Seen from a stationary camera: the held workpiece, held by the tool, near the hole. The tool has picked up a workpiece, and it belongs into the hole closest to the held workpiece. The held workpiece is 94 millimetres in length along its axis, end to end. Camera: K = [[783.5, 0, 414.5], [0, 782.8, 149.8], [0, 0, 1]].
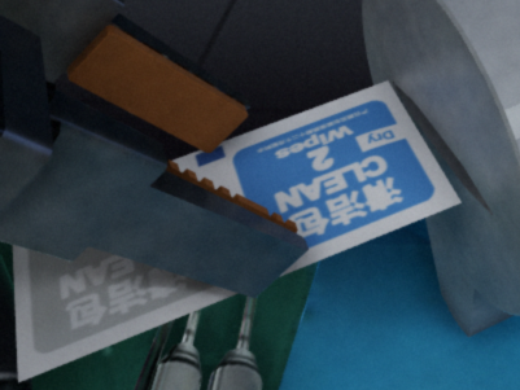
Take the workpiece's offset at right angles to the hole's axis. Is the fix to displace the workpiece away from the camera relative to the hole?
No
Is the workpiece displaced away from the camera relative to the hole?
Yes
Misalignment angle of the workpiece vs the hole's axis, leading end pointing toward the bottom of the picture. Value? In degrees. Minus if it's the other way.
+1
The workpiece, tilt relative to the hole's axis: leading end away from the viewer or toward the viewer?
toward
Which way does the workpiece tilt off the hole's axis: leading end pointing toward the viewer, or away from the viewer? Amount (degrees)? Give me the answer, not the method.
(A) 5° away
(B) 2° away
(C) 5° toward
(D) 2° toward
C
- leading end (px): (421, 136)
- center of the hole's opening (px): (438, 142)
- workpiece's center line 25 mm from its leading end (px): (321, 175)
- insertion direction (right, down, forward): [0.89, -0.37, 0.26]
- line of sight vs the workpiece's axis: 79°
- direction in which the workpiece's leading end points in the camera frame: [0.92, -0.36, 0.17]
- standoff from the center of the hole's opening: 0.0025 m
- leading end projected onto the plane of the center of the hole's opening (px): (431, 132)
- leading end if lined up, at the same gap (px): (428, 146)
